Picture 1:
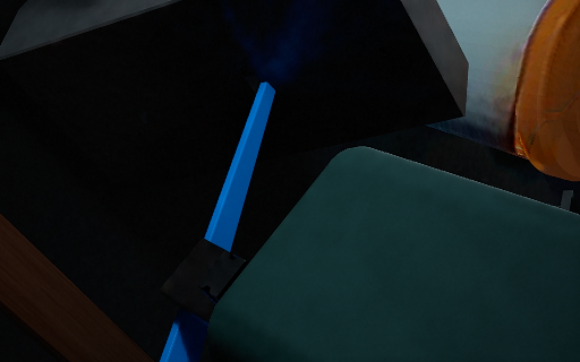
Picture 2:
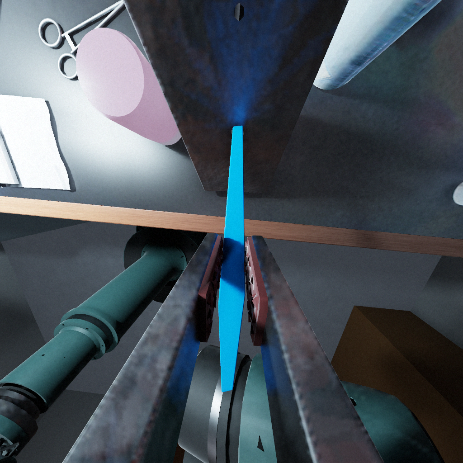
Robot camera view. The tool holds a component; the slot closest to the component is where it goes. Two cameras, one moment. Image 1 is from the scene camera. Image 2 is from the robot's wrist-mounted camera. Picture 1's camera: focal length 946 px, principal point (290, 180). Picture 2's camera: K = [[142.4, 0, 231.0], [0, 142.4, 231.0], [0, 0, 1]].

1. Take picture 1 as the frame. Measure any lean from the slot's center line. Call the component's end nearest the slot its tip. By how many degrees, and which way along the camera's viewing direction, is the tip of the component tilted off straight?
4° toward the camera
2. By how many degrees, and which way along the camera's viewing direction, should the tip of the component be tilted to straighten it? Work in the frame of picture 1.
4° away from the camera
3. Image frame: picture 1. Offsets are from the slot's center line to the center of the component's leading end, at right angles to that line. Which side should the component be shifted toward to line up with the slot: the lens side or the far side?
the far side
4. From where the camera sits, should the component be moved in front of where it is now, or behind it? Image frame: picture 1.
behind
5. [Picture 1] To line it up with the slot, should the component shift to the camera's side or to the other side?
the other side
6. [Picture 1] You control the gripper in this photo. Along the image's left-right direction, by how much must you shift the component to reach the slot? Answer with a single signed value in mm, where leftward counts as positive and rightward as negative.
+4 mm
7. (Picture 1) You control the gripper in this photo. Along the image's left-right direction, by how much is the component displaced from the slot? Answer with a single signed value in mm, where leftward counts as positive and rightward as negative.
-4 mm
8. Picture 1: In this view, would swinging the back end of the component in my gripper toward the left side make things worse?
Yes
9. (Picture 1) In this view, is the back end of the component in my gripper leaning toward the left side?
Yes
